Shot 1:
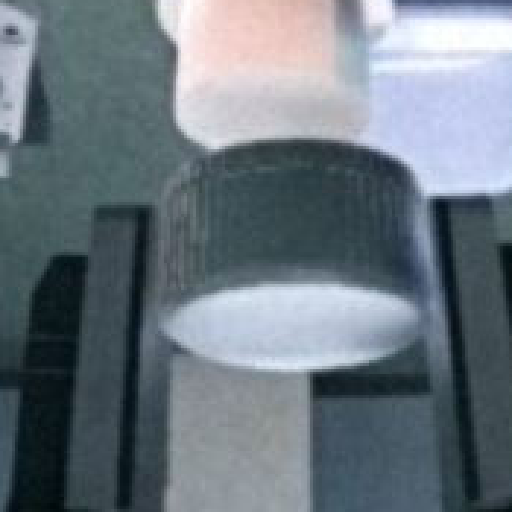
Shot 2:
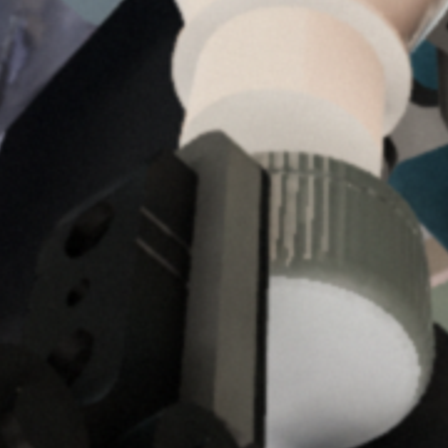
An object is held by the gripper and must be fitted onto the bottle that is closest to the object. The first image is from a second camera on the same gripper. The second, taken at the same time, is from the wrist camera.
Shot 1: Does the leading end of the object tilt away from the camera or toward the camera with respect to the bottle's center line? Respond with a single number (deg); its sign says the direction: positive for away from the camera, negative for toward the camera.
+3
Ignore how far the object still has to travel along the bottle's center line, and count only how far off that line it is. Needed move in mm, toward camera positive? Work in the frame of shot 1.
-0.7 mm
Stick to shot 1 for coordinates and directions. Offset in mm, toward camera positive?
0.7 mm
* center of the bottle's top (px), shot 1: (272, 119)
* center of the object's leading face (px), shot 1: (294, 200)
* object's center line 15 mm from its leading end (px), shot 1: (296, 314)
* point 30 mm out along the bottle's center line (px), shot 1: (270, 345)
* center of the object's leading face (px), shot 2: (287, 249)
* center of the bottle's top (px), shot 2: (279, 165)
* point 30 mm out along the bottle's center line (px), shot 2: (248, 372)
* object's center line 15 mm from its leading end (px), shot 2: (280, 356)
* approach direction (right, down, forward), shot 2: [0.06, -0.56, 0.83]
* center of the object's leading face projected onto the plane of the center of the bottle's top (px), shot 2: (297, 176)
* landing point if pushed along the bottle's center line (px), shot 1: (294, 116)
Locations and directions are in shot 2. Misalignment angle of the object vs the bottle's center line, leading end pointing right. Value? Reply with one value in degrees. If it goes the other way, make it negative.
-3
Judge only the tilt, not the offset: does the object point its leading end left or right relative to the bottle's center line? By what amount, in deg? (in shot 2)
left, 3 deg
